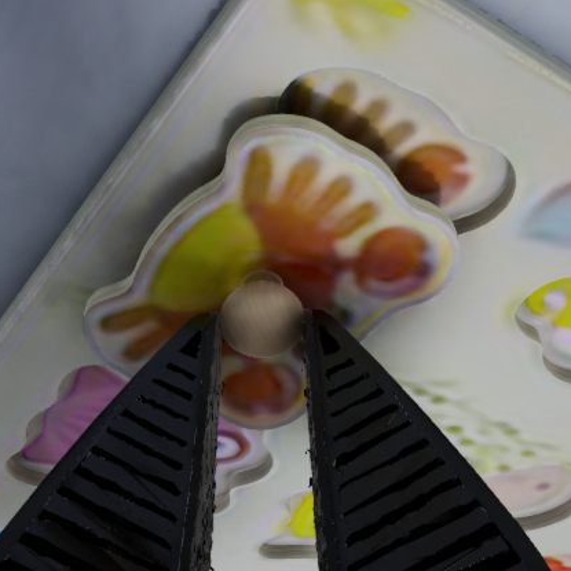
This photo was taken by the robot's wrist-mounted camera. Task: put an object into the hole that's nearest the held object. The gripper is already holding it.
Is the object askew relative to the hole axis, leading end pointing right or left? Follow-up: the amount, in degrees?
1° left
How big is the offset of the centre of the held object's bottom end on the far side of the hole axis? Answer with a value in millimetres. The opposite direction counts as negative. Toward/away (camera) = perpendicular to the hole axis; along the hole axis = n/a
4.3
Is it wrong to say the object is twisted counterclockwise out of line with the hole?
Yes
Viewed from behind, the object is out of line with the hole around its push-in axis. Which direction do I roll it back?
Counterclockwise
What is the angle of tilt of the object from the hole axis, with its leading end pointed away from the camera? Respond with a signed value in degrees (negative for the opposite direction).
8
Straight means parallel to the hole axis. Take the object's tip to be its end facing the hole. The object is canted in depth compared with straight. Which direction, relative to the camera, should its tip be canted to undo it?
Toward the camera
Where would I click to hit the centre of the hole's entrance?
(327, 227)
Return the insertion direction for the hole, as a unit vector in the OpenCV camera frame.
[0.00, -0.64, 0.77]
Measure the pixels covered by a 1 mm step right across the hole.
5.9
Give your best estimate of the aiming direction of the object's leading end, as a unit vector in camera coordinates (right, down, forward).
[-0.02, -0.53, 0.85]
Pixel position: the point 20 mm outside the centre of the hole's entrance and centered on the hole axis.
(333, 319)
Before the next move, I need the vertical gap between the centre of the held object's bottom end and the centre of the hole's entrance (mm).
8.1
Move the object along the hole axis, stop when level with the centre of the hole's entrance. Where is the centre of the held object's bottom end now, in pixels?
(269, 246)
